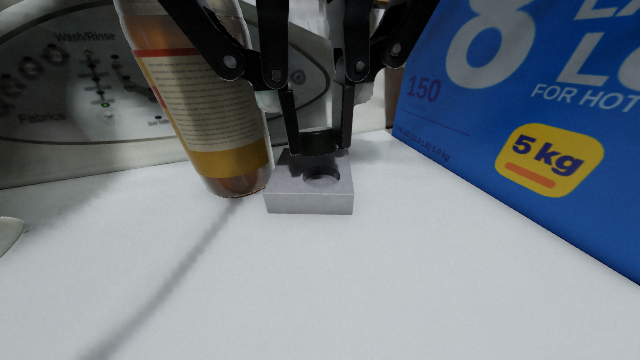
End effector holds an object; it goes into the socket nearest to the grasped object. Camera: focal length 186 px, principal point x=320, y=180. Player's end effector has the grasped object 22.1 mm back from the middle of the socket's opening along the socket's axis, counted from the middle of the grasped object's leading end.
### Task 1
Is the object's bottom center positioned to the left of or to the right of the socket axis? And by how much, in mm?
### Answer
2.6 mm left
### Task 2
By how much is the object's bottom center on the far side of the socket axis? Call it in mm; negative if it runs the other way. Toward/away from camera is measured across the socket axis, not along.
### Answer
-1.1
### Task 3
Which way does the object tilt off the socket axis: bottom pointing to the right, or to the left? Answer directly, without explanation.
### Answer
right
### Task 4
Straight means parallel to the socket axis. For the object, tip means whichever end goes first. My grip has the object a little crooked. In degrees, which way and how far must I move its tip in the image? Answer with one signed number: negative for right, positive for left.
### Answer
4°
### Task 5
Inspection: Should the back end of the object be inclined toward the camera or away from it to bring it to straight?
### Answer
The back end should be inclined 16° toward the camera.
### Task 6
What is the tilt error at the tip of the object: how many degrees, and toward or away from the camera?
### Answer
16° toward the camera
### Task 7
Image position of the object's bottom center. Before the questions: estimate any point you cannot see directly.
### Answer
x=316, y=151
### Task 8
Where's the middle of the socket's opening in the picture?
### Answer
x=321, y=175
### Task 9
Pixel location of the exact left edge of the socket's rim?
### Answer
x=302, y=176
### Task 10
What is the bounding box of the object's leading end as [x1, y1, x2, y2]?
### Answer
[296, 147, 337, 156]
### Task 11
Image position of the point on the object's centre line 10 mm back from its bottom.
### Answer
x=315, y=137
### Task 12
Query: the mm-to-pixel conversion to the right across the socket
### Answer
1.3
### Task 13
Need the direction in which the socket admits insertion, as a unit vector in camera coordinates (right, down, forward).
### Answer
[0.03, 0.80, 0.59]
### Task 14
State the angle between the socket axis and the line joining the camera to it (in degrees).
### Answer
55
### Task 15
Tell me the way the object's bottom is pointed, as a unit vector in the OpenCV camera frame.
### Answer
[0.10, 0.93, 0.35]
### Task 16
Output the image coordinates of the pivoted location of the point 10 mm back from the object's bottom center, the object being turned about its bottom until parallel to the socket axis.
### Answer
x=316, y=138
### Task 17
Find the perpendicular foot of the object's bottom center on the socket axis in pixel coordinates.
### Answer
x=320, y=150
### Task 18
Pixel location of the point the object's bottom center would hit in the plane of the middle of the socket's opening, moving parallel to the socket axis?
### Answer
x=318, y=176
